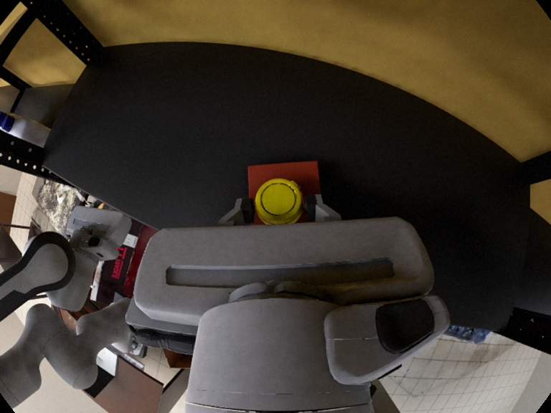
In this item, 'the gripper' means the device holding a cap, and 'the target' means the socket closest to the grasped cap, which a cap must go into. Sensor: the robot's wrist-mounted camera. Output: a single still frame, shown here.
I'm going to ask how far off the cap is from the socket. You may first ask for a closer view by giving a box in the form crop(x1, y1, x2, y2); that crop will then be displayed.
crop(230, 140, 330, 240)
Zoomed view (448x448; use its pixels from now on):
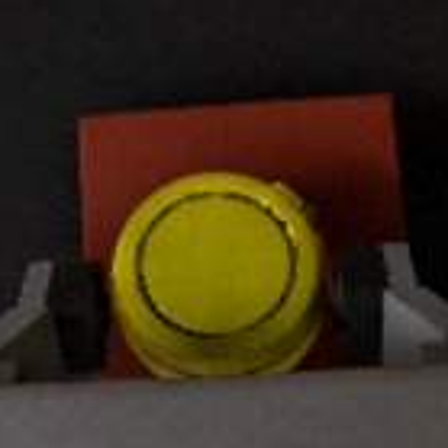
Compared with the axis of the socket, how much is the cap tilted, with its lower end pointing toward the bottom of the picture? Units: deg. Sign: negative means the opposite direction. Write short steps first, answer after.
Lower end at (225, 290)
10 mm back along its center line: (222, 272)
If it were straight, that would be at (223, 282)
The difference has a component of 9.6 px toward the top of the picture
At about 4.89 px/mm, that's 9.6 / 4.89 = 2.0 mm
Its top leans asin(2.0 / 10) = 12° that way, so its lower end points toward the bottom of the picture
So: 12
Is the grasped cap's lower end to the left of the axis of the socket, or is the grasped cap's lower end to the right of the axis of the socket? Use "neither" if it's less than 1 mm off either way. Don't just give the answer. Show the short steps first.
Lower end at (225, 290), socket at (235, 295)
Gap along the axis ≈ 12.0 mm
Pushed straight in, it lands at (226, 298)
Its miss has a component of 8.9 px to the left
Scale that way ≈ 4.52 px/mm
Offset = 8.9 / 4.52 = 2.0 mm
So: Left
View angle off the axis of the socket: 9°
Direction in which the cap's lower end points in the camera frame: [0.07, 0.34, 0.94]
